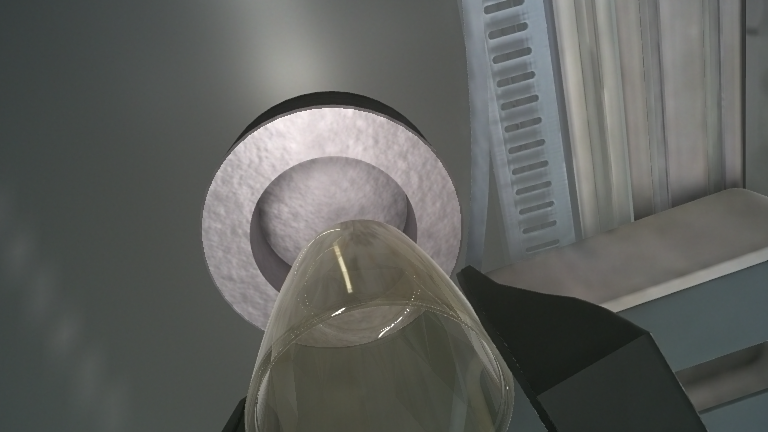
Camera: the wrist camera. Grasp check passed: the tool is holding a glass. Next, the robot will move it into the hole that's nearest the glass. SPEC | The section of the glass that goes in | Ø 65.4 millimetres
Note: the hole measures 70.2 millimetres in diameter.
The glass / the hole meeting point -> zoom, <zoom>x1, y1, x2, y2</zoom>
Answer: <zoom>230, 10, 640, 420</zoom>
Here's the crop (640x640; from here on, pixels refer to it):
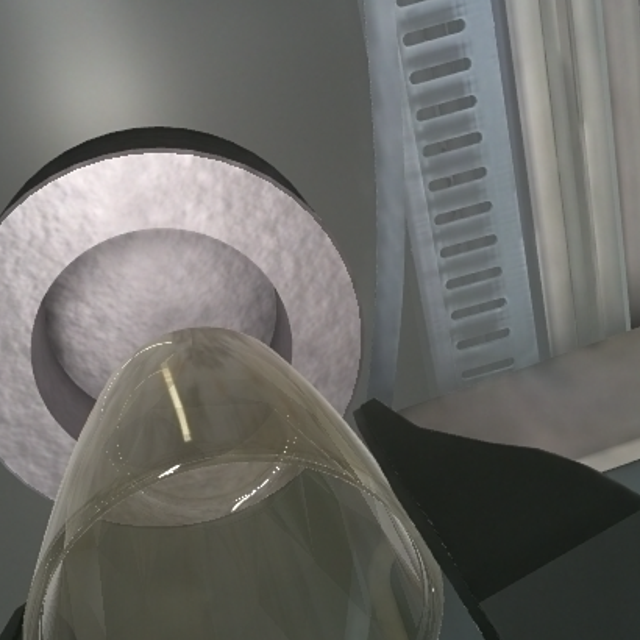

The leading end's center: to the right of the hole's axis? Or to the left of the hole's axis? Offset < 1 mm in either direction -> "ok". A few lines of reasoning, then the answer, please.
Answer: Leading end at [201, 421], hole at [163, 355]
Gap along the axis ≈ 13.8 mm
Pushed straight in, it lands at [198, 398]
Its miss has a component of 31.7 px to the right
Scale that way ≈ 3.67 px/mm
Offset = 31.7 / 3.67 = 8.6 mm
Final answer: Right

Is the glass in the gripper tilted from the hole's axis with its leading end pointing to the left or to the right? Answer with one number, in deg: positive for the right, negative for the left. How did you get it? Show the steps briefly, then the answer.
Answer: Leading end at [201, 421]
50 mm back along its center line: [220, 535]
If it were straight, that would be at [214, 532]
The difference has a component of 5.6 px to the right
At about 4.85 px/mm, that's 5.6 / 4.85 = 1.2 mm
Its tail end leans asin(1.2 / 50) = 1° that way, so its leading end points to the left
Final answer: -1

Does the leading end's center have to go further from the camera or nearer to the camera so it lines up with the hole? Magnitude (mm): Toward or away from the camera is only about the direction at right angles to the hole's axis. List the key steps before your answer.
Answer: Leading end at [201, 421], hole at [163, 355]
Gap along the axis ≈ 13.8 mm
Pushed straight in, it lands at [198, 398]
Its miss has a component of 46.4 px further from the camera
Scale that way ≈ 3.35 px/mm
Offset = 46.4 / 3.35 = 13.9 mm
Final answer: 13.9 mm nearer

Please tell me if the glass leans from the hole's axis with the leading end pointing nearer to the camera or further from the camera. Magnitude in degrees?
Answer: 1° nearer

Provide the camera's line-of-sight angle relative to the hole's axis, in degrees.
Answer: 23

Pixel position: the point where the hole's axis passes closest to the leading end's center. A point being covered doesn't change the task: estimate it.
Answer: [164, 376]
